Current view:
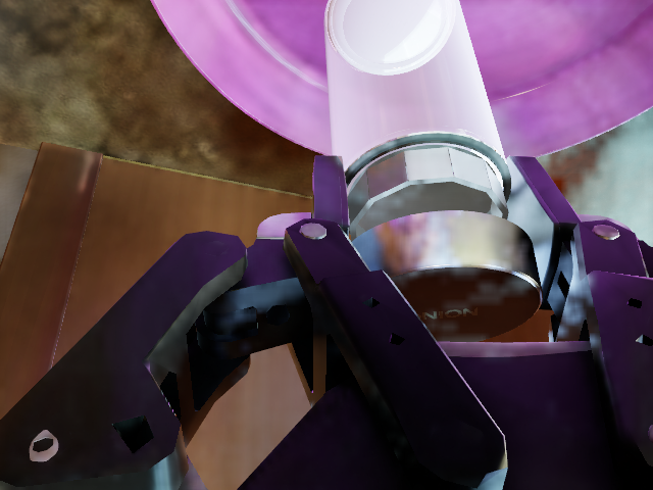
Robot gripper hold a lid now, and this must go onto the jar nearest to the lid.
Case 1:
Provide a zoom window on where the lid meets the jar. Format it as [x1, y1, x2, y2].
[250, 50, 560, 360]
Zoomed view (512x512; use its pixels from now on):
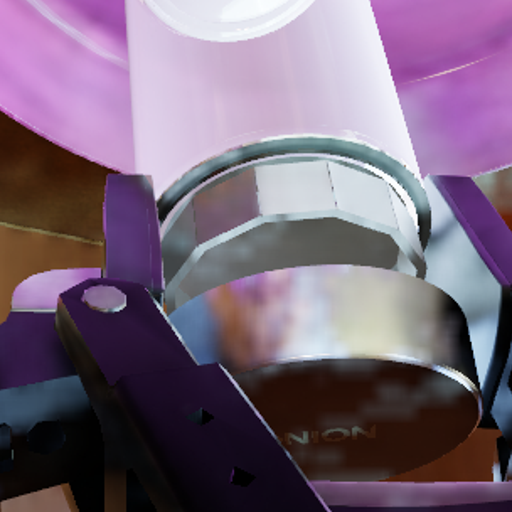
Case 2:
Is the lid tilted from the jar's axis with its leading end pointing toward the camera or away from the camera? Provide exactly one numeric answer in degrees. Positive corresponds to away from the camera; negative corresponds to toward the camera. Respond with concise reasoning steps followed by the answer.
If it were straight, the lid would be seen about 55° from end-on
It's seen about 62° from end-on
Its rear end leans 62 - 55 = 7° away from the camera, so its leading end points toward the camera
So: -7
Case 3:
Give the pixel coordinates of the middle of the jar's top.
(294, 300)
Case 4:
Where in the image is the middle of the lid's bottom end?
(304, 350)
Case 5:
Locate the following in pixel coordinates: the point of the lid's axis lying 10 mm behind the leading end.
(311, 416)
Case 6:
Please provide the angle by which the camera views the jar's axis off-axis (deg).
52°
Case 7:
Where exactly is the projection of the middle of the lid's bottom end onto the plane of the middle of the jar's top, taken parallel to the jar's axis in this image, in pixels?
(295, 299)
